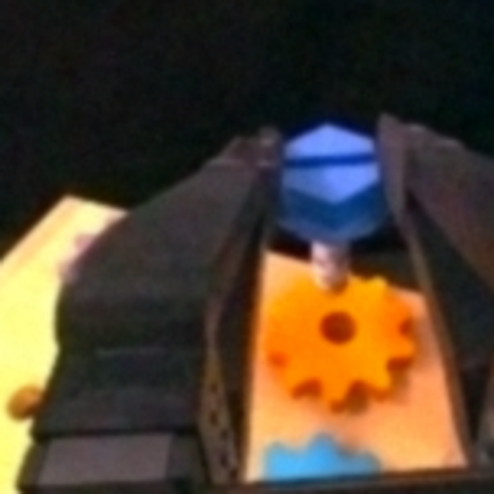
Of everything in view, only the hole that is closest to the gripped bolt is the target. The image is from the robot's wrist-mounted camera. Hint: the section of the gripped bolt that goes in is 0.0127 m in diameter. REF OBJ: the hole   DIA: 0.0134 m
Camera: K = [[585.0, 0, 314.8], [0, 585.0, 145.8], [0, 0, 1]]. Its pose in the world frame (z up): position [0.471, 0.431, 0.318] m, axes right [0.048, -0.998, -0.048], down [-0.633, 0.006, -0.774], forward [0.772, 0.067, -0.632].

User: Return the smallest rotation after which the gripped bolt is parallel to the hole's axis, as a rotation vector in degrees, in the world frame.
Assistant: [-2, 7, 0]
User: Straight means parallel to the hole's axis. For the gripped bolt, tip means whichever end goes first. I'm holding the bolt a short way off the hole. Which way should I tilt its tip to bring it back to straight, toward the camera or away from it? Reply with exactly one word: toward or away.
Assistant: toward
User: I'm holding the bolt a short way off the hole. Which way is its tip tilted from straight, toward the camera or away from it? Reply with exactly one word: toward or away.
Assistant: away
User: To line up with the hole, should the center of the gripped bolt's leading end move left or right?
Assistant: right
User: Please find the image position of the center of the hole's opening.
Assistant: (338, 326)
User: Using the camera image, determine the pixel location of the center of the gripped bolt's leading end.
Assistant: (331, 282)
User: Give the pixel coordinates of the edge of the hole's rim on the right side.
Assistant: (357, 326)
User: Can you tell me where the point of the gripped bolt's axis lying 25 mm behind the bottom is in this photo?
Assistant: (331, 238)
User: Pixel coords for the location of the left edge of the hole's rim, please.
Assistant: (319, 327)
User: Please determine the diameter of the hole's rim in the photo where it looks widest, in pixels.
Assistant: 38
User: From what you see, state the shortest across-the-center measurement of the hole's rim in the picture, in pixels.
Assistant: 33
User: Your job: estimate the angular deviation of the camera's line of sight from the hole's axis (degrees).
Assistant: 34
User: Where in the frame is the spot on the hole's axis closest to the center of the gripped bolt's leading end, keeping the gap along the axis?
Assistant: (337, 282)
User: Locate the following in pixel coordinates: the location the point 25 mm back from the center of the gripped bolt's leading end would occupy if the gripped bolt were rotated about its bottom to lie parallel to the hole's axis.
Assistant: (328, 230)
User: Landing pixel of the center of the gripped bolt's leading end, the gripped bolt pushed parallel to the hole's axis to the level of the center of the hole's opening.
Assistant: (333, 327)
